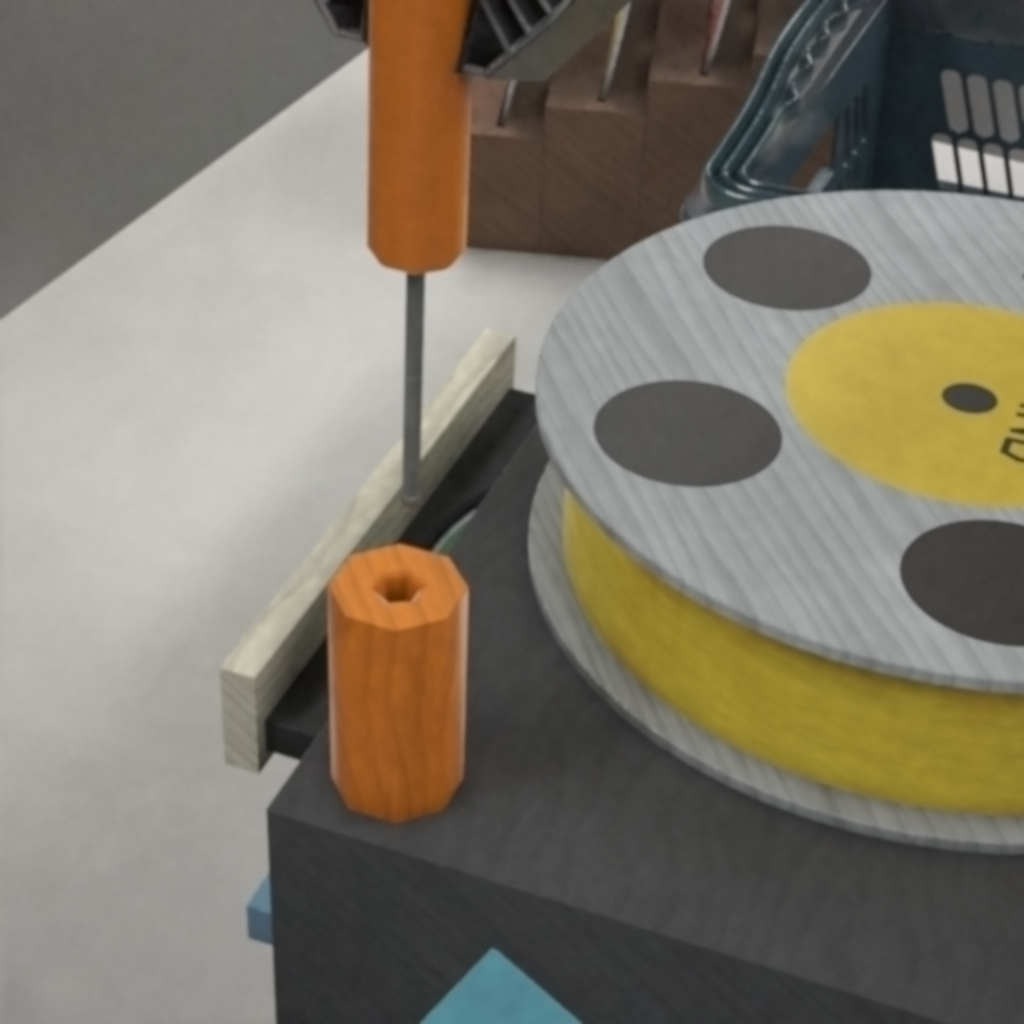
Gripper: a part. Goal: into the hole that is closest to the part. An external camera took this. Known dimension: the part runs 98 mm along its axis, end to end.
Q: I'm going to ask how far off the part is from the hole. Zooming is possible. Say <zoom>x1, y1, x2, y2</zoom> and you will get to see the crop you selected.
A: <zoom>220, 320, 590, 690</zoom>
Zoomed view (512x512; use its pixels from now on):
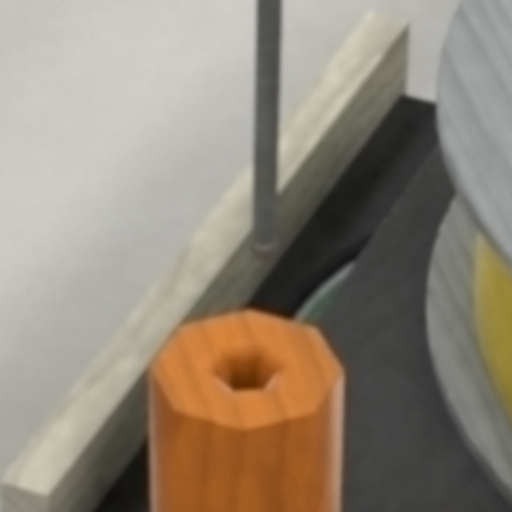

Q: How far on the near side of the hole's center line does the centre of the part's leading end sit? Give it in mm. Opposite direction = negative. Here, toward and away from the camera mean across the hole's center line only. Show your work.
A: Leading end at (263, 257), hole at (246, 367)
Gap along the axis ≈ 14.6 mm
Pushed straight in, it lands at (262, 352)
Its miss has a component of 14.8 px to the far side
Scale that way ≈ 5.06 px/mm
Offset = 14.8 / 5.06 = 2.9 mm
Final answer: -2.9

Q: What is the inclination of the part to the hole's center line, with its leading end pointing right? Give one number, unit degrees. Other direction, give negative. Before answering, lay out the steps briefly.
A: Leading end at (263, 257)
30 mm back along its center line: (268, 45)
If it were straight, that would be at (265, 46)
The difference has a component of 3.4 px right
At about 8.75 px/mm, that's 3.4 / 8.75 = 0.4 mm
Its back end leans asin(0.4 / 30) = 1° that way, so its leading end points left
Final answer: -1

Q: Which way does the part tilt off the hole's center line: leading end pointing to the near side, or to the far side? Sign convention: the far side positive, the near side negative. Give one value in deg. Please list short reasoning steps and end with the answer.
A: Leading end at (263, 257)
30 mm back along its center line: (268, 45)
If it were straight, that would be at (265, 46)
The difference has a component of 0.8 px to the far side
At about 4.7 px/mm, that's 0.8 / 4.7 = 0.2 mm
Its back end leans asin(0.2 / 30) = 0° that way
Final answer: 0
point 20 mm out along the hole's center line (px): (246, 235)
